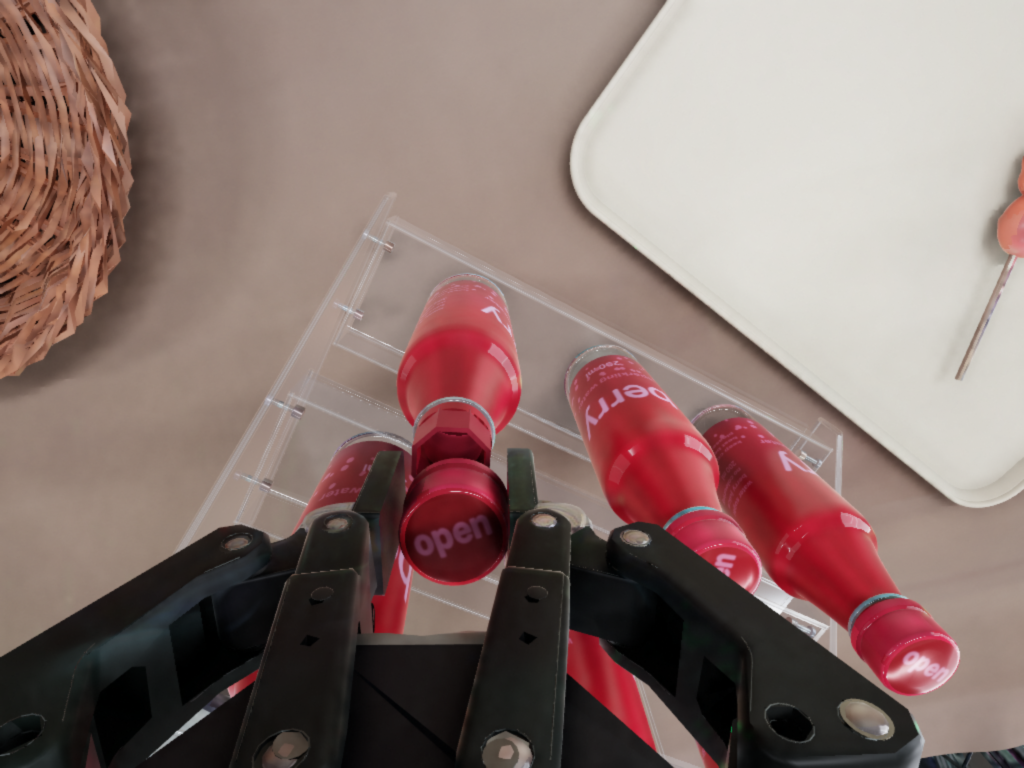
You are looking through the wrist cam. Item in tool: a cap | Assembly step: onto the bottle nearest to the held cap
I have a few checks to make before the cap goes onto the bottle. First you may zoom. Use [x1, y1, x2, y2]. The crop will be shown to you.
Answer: [350, 380, 580, 610]
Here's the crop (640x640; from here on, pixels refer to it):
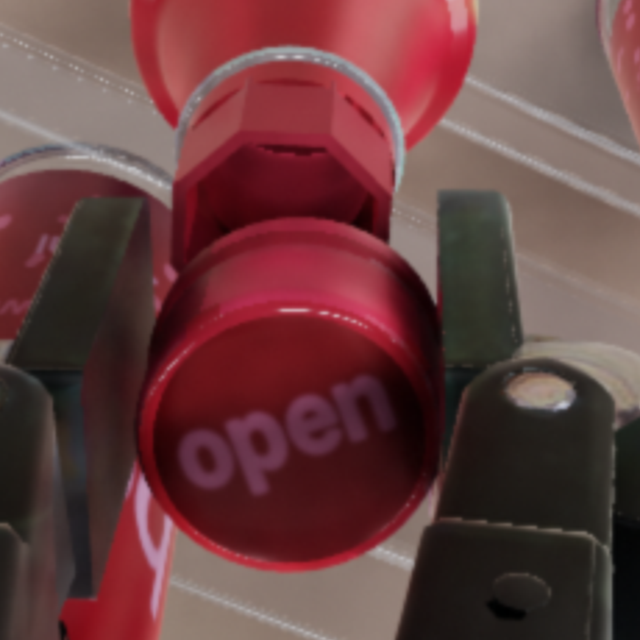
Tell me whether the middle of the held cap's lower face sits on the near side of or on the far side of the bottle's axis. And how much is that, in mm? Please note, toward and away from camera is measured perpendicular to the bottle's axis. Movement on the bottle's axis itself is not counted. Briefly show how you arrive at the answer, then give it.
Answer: Leading end at (299, 355), bottle at (280, 231)
Gap along the axis ≈ 9.0 mm
Pushed straight on, it lands at (303, 308)
Its miss has a component of 75.5 px to the far side
Scale that way ≈ 8.5 px/mm
Offset = 75.5 / 8.5 = 8.9 mm
Final answer: Far side, 8.9 mm
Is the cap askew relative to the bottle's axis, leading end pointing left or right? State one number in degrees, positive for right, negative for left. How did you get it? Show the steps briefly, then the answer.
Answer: Leading end at (299, 355)
10 mm back along its center line: (294, 401)
If it were straight, that would be at (295, 412)
The difference has a component of 2.1 px left
At about 10.68 px/mm, that's 2.1 / 10.68 = 0.2 mm
Its tail end leans asin(0.2 / 10) = 1° that way, so its leading end points right
Final answer: 1
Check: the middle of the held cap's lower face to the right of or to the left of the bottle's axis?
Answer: Right
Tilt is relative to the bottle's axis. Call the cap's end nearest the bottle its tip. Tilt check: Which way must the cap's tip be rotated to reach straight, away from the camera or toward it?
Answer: The tip must be rotated 7° toward the camera.
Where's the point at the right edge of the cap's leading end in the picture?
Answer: (445, 366)
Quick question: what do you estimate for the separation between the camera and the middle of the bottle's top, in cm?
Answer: 16.7 cm
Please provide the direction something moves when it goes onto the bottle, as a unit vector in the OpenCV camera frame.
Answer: [-0.05, -0.34, 0.94]
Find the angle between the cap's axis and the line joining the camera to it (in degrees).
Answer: 26°
